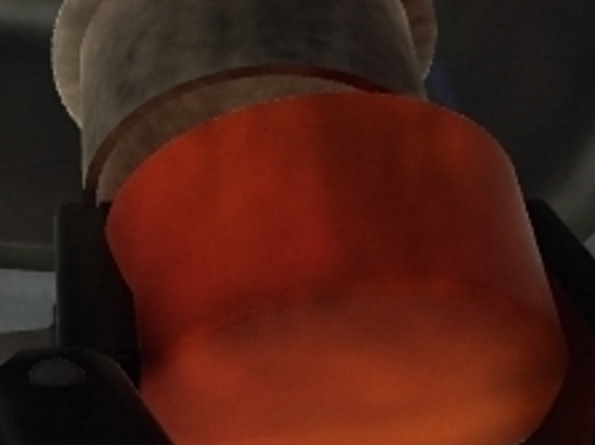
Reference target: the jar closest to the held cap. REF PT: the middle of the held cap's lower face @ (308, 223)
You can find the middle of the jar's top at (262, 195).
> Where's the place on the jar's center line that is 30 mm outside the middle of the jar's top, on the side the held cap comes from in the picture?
(299, 434)
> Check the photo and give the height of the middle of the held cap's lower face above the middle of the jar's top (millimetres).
3
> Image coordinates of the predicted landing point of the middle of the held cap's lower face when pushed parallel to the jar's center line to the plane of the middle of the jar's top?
(304, 199)
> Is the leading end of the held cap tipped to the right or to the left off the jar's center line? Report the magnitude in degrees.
0.5 degrees left
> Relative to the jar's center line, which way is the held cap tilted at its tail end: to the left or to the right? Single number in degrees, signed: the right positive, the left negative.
0.5
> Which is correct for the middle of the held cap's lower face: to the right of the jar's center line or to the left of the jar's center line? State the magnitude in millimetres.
4 mm right
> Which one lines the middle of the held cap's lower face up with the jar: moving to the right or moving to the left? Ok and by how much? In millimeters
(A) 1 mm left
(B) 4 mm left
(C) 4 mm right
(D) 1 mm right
B
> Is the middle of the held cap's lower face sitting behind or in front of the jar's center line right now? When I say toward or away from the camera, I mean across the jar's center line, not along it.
Behind
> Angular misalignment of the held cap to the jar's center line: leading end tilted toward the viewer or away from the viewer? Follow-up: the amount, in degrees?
5.7 degrees toward
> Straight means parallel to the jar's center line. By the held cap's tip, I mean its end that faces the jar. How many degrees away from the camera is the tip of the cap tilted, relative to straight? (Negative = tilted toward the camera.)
-5.7°
